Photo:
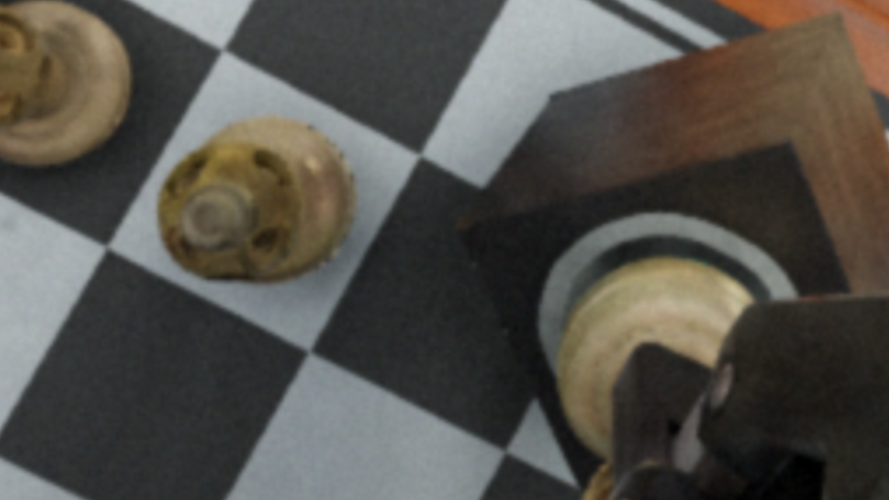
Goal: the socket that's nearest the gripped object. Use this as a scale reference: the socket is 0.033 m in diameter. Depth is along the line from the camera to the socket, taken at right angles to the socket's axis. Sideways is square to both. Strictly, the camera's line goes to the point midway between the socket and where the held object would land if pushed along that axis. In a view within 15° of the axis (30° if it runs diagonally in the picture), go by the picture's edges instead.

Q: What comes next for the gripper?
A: Swing the gripped object's back end 11° to the left and 11° away from the viewer, pivoting on its leading end. Shift the gripped object 2 mm away from the viewer. Then guide it straight in.
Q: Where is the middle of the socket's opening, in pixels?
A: (673, 337)
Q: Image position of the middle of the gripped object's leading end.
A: (665, 348)
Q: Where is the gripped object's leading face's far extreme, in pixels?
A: (631, 436)
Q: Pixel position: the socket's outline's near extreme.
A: (712, 245)
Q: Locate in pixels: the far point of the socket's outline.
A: (635, 423)
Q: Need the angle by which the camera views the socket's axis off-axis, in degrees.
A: 35°
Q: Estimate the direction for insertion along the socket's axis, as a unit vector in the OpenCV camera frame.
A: [0.18, -0.37, 0.91]
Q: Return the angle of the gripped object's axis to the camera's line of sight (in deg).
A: 27°
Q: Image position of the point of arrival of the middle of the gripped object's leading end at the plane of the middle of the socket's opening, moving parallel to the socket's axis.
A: (674, 328)
